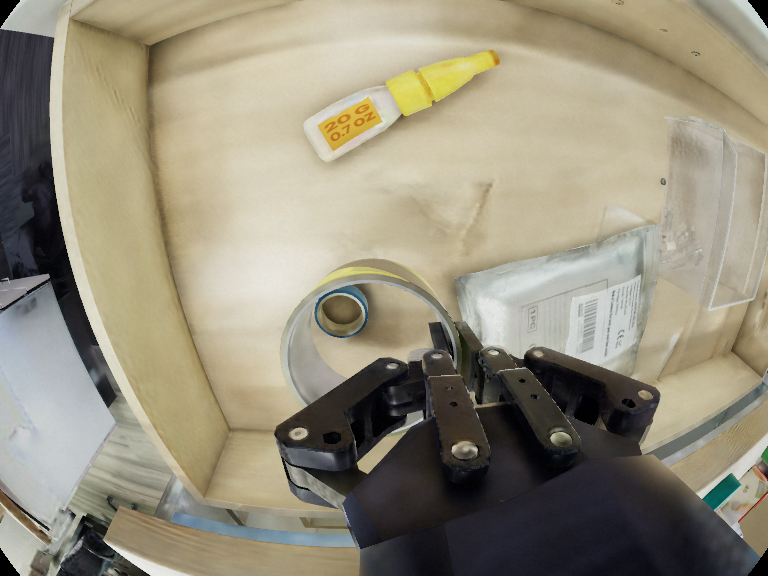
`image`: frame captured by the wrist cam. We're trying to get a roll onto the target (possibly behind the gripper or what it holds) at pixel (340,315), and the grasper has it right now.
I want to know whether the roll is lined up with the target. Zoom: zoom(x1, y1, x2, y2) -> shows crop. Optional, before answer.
zoom(260, 240, 470, 450)
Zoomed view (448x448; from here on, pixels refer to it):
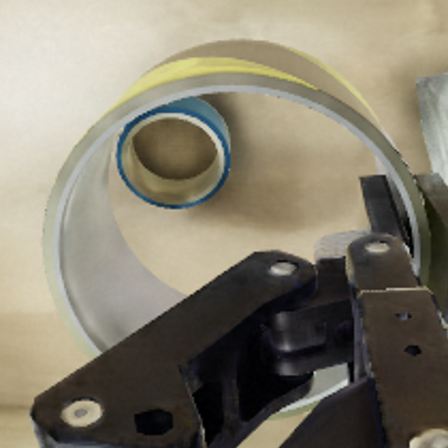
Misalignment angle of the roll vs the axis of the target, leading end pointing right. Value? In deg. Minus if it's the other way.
4
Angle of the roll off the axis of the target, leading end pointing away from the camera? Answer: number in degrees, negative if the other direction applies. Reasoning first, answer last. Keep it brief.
If it were straight, the roll would be seen about 30° from end-on
It's seen about 20° from end-on
Its back end leans 30 - 20 = 10° towards the camera, so its leading end points away from the camera
Answer: 10
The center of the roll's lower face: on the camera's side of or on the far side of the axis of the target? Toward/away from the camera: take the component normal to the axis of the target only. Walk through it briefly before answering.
Leading end at (242, 188), target at (172, 160)
Gap along the axis ≈ 9.9 mm
Pushed straight on, it lands at (241, 172)
Its miss has a component of 7.1 px away from the camera
Scale that way ≈ 2.94 px/mm
Offset = 7.1 / 2.94 = 2.4 mm
Answer: far side
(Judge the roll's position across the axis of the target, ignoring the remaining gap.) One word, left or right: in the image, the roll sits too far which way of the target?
right
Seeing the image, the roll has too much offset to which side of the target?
The right
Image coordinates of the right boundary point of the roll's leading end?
(390, 200)
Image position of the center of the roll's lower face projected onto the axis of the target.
(170, 176)
